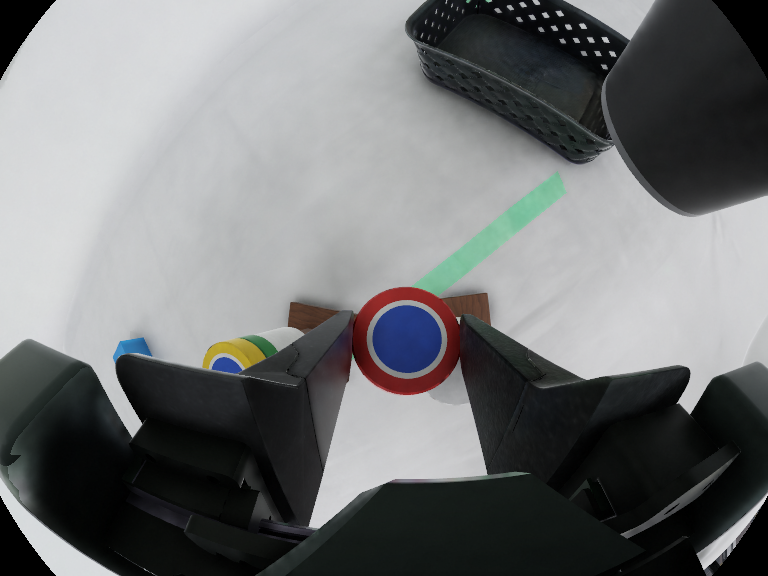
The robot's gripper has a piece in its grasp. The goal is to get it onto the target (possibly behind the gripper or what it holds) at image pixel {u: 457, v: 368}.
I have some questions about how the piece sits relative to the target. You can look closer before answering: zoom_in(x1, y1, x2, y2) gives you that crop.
zoom_in(220, 130, 520, 430)
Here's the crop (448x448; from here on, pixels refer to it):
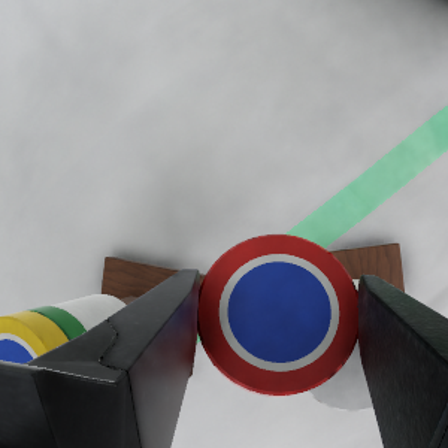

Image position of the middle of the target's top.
(355, 355)

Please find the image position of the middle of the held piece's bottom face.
(275, 321)

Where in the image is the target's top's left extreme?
(292, 354)

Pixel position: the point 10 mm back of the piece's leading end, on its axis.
(278, 313)

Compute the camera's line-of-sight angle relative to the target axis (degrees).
16 deg

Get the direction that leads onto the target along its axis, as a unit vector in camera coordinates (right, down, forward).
[0.20, -0.01, 0.98]

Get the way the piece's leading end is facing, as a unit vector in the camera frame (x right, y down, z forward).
[-0.01, 0.38, 0.93]

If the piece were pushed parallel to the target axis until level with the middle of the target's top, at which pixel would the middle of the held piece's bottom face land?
(285, 307)

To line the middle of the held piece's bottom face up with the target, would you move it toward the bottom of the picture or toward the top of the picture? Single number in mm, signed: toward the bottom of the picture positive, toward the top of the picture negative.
15.3

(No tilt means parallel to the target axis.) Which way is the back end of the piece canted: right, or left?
It's canted right.

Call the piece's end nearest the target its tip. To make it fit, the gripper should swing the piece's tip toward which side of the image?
Right

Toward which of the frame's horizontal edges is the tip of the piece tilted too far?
Toward the bottom edge

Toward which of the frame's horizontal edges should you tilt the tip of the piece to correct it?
Toward the top edge

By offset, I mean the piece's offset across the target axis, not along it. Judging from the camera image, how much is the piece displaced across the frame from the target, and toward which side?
22.6 mm toward the left

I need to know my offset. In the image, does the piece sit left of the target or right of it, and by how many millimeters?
Left of it, 22.6 mm

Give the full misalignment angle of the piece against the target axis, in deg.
26 deg
